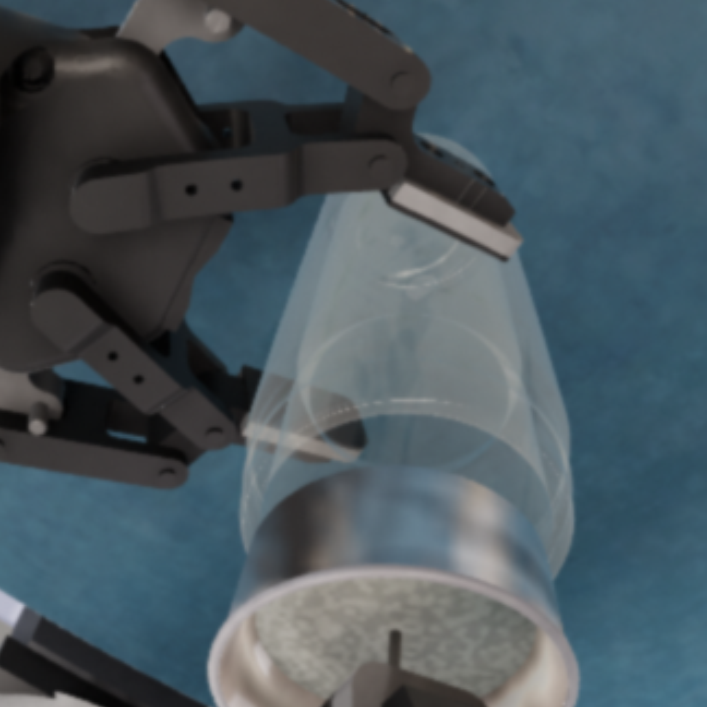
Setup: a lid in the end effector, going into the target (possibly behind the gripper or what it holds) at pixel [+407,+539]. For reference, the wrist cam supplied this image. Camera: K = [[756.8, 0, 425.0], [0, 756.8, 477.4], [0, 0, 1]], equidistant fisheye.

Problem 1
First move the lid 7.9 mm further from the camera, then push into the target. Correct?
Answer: Yes. It's already straight, so go ahead.
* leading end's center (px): (397, 587)
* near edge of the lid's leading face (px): (401, 464)
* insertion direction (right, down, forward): [0.00, -0.62, 0.79]
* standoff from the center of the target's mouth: 19.7 mm
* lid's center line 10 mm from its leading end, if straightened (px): (395, 636)
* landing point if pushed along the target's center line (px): (400, 505)
